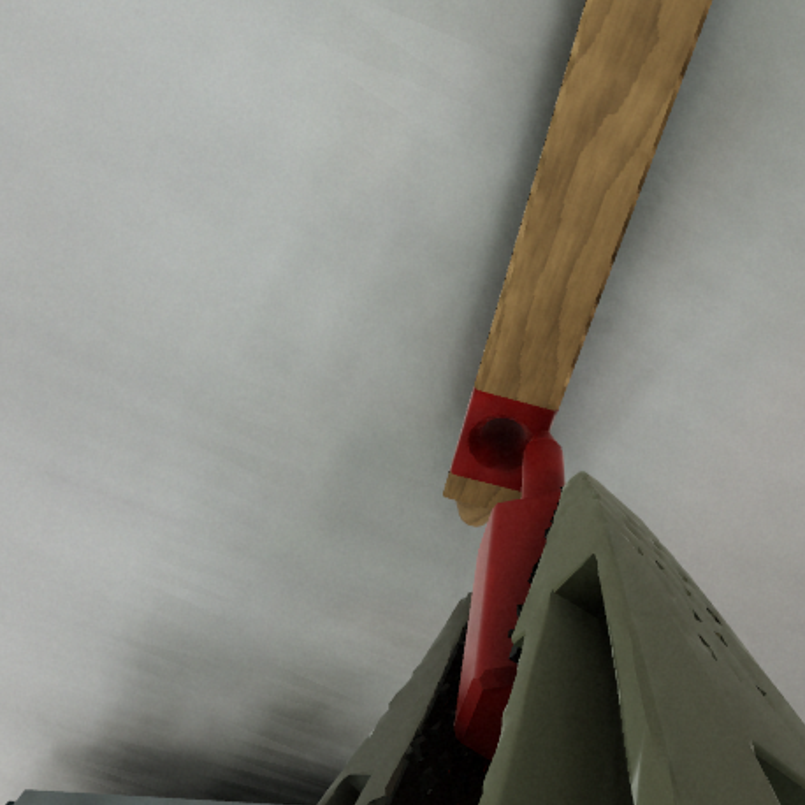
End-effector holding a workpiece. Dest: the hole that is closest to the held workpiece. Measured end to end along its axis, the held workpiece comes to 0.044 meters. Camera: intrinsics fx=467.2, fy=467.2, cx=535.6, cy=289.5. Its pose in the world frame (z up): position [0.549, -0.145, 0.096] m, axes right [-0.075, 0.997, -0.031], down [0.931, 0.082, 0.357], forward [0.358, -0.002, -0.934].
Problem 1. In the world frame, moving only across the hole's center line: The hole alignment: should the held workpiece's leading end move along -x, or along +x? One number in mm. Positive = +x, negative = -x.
2.8
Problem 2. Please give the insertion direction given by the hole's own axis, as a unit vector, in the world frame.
[0.00, 0.00, -1.00]
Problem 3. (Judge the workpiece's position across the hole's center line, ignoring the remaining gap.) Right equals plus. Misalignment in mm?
7.5 mm
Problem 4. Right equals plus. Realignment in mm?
-7.5 mm
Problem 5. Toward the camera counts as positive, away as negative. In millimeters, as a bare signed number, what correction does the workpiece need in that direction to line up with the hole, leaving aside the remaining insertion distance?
-2.8
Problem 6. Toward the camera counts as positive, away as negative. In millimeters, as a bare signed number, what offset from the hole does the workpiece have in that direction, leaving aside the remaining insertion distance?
2.8
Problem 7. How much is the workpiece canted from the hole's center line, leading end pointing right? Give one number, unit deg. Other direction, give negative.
-2
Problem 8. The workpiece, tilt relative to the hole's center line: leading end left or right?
Left
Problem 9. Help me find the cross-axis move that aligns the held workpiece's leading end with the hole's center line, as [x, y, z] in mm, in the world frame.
[2.8, -7.5, 0.0]
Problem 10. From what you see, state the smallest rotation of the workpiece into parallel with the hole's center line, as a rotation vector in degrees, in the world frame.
[2, 0, 0]
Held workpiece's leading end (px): (543, 436)
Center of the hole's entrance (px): (501, 443)
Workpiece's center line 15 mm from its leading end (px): (543, 499)
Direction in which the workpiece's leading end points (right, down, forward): [0.00, -0.35, 0.94]
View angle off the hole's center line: 39 deg
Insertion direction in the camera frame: [0.03, -0.36, 0.93]
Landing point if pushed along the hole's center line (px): (543, 434)
